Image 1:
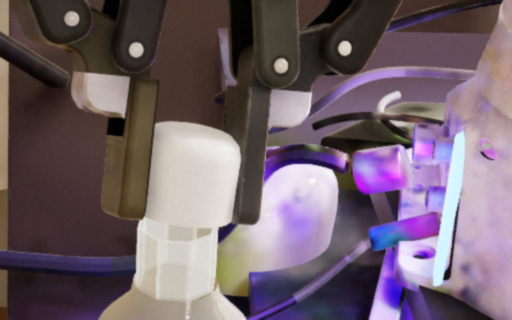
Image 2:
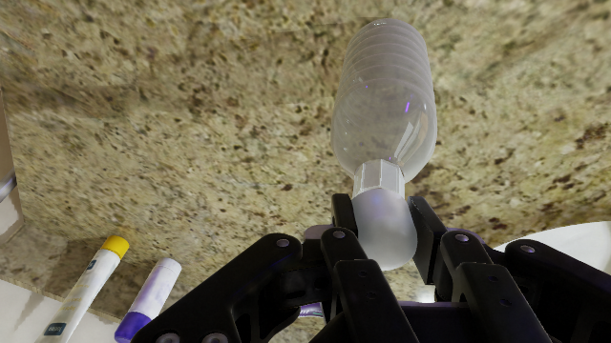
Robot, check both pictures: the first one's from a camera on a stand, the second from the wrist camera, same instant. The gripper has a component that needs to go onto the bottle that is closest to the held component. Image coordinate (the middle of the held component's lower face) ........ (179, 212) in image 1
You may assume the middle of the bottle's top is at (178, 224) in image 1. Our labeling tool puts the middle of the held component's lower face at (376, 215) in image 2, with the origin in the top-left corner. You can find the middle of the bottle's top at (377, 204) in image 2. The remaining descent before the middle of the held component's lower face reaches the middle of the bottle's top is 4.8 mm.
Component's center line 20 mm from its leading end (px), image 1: (191, 142)
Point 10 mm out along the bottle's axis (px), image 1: (179, 192)
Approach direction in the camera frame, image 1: [-0.05, 0.90, 0.44]
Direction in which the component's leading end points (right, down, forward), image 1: [-0.17, 0.96, 0.24]
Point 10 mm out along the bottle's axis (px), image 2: (376, 220)
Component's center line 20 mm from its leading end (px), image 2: (383, 246)
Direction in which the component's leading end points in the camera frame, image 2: [0.01, -0.52, 0.85]
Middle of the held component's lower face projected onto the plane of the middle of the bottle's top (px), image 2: (377, 207)
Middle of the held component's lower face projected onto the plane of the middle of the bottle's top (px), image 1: (179, 227)

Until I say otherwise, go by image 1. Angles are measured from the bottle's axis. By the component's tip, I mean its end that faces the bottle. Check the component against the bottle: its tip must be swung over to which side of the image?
Right

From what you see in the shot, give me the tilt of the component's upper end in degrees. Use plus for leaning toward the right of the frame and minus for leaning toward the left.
7°

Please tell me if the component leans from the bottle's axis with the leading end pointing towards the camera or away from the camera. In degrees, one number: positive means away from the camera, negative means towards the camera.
-12

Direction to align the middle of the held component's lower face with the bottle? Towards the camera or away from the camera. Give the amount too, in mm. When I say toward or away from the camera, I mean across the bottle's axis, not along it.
Away, 2 mm

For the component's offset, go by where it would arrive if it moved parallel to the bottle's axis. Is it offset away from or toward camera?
Toward
